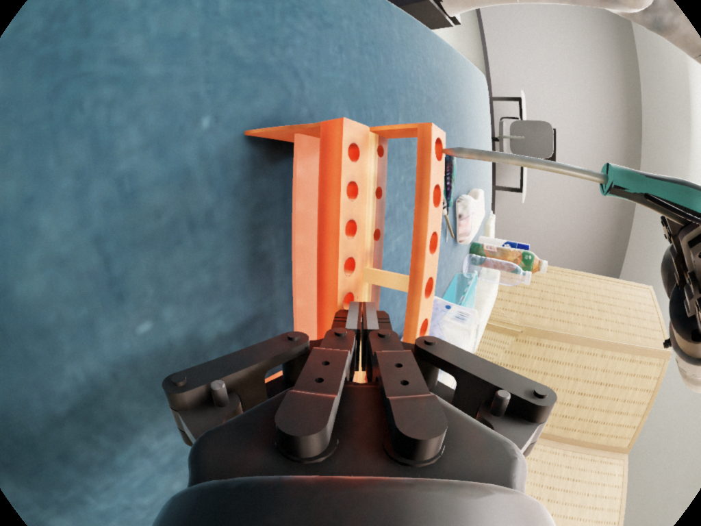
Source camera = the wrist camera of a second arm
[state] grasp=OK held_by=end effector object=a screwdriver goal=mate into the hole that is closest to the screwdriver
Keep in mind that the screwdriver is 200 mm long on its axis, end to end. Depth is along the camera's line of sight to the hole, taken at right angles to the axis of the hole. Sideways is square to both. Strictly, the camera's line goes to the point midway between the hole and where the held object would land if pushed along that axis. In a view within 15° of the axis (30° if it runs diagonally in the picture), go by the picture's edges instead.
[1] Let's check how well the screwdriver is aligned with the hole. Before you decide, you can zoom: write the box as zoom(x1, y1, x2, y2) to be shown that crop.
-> zoom(400, 100, 500, 200)
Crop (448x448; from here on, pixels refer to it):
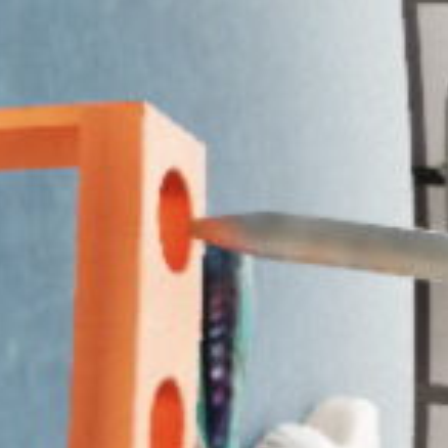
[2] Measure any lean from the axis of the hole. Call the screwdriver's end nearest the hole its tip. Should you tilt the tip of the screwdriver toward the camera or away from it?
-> away
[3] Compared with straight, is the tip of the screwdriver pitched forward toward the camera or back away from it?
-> The tip is pitched forward toward the camera.
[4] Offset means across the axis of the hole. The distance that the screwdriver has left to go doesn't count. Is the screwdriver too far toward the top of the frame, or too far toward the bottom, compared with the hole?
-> Too far toward the bottom
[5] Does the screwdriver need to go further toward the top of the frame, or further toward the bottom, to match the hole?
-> Further toward the top
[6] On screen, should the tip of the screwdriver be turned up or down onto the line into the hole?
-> down
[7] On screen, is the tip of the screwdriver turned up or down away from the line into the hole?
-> up
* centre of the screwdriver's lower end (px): (187, 227)
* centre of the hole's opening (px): (176, 221)
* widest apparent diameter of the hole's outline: 104 px
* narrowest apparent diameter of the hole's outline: 34 px
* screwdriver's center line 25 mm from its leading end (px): (396, 250)
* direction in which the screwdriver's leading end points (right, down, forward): [-0.92, -0.16, 0.37]
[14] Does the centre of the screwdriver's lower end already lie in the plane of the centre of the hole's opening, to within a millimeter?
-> yes
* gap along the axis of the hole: 0.8 mm
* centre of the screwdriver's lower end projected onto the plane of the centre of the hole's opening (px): (181, 227)
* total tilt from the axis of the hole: 13°
